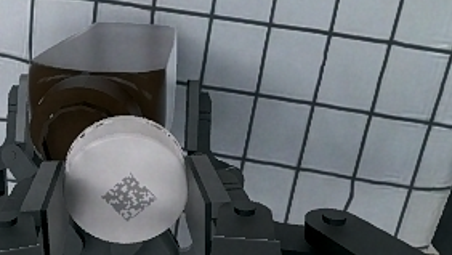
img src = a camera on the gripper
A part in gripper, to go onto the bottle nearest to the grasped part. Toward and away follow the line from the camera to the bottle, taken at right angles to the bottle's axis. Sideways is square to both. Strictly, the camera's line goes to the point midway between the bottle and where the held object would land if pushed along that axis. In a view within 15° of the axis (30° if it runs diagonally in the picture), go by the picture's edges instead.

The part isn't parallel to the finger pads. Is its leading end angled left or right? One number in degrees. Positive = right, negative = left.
0
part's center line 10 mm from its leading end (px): (126, 187)
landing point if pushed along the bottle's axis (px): (134, 143)
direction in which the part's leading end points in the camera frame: [-0.04, -0.35, 0.94]
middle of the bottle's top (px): (81, 147)
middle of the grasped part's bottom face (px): (125, 170)
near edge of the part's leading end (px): (149, 119)
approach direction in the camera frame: [0.10, -0.28, 0.95]

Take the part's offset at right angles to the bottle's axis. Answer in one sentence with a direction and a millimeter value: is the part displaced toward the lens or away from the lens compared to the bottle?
It is displaced 10.2 mm toward the lens.

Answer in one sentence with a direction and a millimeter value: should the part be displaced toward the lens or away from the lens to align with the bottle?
It should be displaced 10.2 mm away from the lens.
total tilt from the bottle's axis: 9°
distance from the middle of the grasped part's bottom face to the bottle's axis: 19.9 mm
